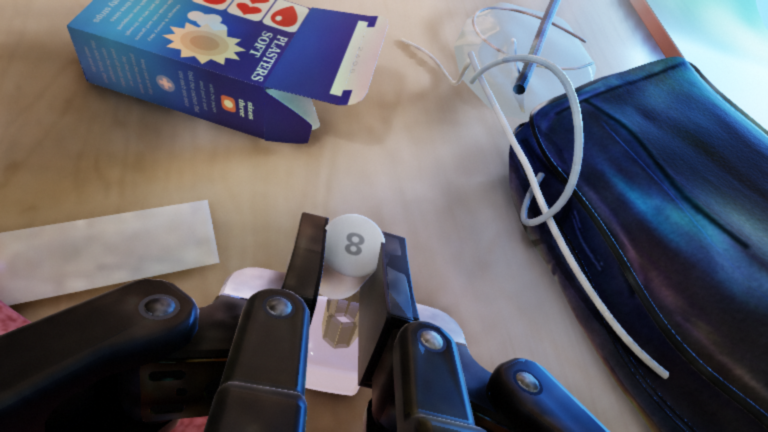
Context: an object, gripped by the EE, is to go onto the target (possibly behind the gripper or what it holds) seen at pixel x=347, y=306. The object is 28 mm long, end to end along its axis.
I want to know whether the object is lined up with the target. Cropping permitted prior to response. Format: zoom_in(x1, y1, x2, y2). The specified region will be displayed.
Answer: zoom_in(200, 140, 390, 330)
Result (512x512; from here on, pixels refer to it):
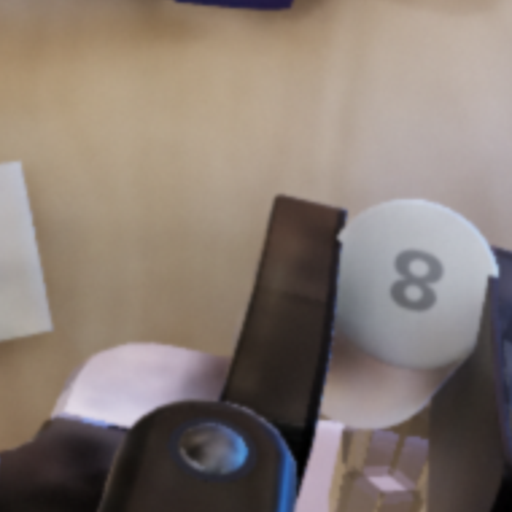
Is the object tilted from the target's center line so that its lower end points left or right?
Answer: left
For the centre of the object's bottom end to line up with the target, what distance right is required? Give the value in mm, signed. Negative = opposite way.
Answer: +6.1
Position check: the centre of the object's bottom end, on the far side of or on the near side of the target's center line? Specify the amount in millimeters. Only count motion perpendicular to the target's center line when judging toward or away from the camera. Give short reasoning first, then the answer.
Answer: Lower end at (367, 353), target at (397, 449)
Gap along the axis ≈ 6.1 mm
Pushed straight on, it lands at (363, 374)
Its miss has a component of 64.3 px to the far side
Scale that way ≈ 7.96 px/mm
Offset = 64.3 / 7.96 = 8.1 mm
Final answer: far side, 8.1 mm
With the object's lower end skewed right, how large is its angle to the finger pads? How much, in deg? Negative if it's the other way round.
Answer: 0
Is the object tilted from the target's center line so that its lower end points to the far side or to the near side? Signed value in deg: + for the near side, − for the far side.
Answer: -8
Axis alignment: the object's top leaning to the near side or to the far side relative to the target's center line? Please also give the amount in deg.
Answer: near side, 8°
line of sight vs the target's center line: 21°
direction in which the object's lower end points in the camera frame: [-0.26, 0.36, 0.90]
